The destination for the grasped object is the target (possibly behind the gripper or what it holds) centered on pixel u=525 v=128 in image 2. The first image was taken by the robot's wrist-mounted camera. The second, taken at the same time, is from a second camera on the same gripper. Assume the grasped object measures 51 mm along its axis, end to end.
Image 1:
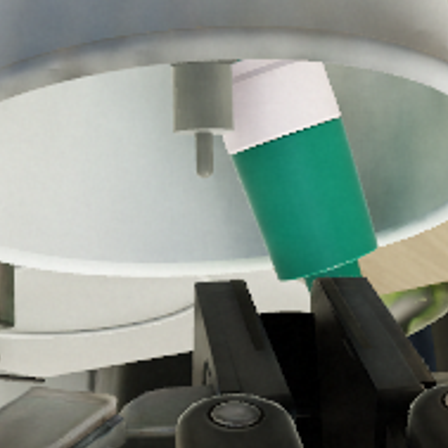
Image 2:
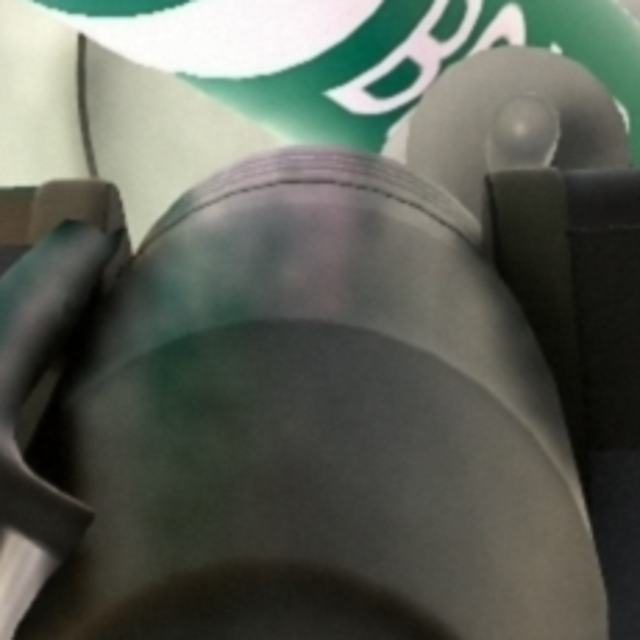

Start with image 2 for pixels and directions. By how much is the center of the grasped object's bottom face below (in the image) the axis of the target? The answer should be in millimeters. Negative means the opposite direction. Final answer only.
+5
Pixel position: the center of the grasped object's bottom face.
(317, 348)
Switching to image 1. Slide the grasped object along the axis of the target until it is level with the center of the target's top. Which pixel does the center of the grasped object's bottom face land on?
(259, 164)
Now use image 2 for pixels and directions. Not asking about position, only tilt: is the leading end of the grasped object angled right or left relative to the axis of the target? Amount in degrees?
left, 1 deg
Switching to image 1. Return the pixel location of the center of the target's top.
(205, 176)
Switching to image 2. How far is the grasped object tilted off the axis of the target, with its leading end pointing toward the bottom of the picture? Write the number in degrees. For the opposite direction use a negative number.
+2
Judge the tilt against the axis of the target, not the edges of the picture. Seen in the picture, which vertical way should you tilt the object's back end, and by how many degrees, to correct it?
Down, 2°
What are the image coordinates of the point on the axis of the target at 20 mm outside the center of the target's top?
(554, 183)
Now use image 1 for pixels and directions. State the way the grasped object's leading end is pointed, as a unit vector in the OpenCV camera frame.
[-0.02, -0.94, 0.34]
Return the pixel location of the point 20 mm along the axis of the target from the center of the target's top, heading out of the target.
(216, 310)
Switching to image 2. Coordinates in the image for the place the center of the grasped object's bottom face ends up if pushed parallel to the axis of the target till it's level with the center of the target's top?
(334, 251)
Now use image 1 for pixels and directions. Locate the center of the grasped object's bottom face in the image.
(274, 320)
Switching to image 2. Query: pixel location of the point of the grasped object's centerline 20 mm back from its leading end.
(304, 459)
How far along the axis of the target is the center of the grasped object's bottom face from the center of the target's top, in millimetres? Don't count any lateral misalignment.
23 mm
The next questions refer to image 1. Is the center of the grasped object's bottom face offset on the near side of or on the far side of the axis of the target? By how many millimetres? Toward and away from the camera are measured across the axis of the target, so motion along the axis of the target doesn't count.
near side, 3 mm
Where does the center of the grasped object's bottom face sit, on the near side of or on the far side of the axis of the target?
near side
